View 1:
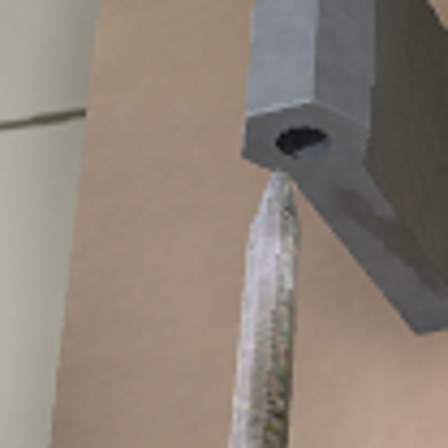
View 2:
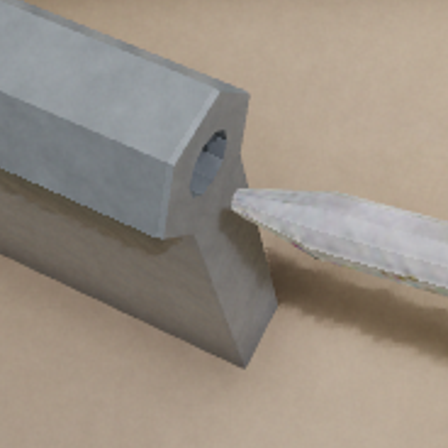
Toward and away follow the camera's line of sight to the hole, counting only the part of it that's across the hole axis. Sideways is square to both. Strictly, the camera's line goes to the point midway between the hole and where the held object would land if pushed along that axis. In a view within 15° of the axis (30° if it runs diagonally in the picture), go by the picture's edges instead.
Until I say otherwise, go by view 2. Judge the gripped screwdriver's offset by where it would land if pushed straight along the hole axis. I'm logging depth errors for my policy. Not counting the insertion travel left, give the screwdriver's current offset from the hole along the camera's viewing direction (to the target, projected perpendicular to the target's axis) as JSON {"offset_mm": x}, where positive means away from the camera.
{"offset_mm": -1.7}

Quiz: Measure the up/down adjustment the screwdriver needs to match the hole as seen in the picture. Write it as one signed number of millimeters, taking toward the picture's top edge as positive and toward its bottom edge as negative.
+1.8 mm

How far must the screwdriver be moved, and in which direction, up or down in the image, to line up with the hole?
1.8 mm up

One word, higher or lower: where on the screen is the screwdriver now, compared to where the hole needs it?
lower

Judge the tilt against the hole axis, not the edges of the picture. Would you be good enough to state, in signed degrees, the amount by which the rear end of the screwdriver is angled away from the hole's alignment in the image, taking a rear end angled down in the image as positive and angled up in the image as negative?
-6.7°

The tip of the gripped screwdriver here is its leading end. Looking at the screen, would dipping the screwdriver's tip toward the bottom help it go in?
No

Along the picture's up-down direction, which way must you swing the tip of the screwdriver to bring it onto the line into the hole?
Upward

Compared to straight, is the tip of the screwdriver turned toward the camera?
No

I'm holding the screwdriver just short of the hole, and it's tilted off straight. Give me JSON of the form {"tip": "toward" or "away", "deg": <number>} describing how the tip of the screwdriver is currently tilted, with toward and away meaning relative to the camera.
{"tip": "away", "deg": 6.5}
